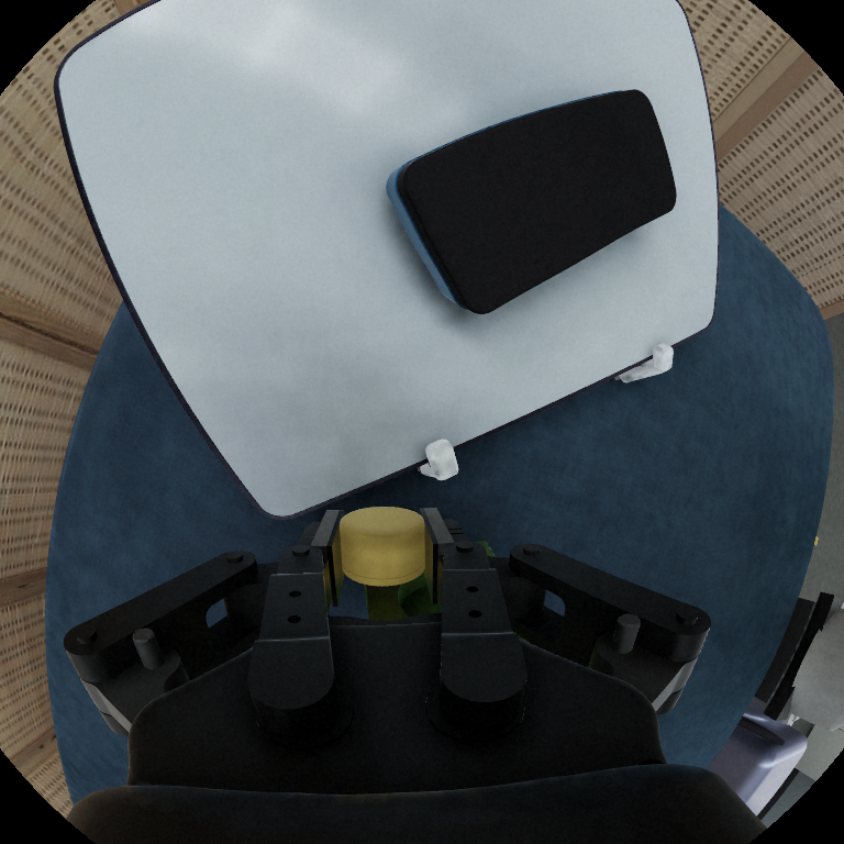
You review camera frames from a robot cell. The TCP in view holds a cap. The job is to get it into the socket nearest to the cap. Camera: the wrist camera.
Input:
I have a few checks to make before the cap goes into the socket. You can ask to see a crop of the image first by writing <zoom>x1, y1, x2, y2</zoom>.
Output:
<zoom>270, 450, 560, 740</zoom>
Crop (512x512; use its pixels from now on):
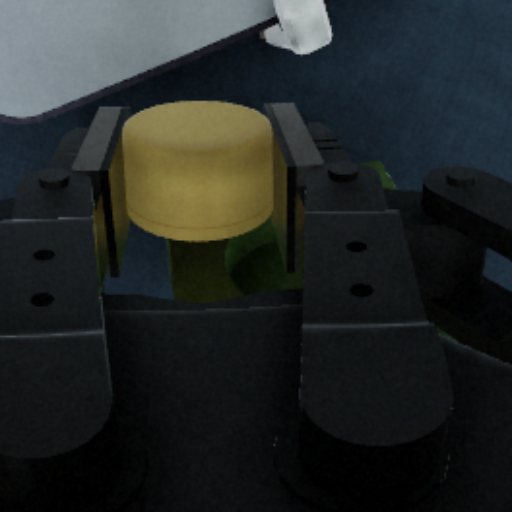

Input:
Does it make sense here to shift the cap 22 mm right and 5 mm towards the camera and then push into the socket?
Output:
No. Swing the cap's tail end 13.6° towards the camera, pivoting on its leading end. Then make that move, and push it straight in.
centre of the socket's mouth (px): (304, 255)
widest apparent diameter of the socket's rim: 158 px
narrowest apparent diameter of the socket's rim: 110 px
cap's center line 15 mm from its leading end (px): (197, 139)
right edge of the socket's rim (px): (382, 253)
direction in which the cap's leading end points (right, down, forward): [0.00, 0.99, 0.10]
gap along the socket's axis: 11 mm
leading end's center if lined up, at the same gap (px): (307, 220)
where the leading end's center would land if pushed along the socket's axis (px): (202, 240)
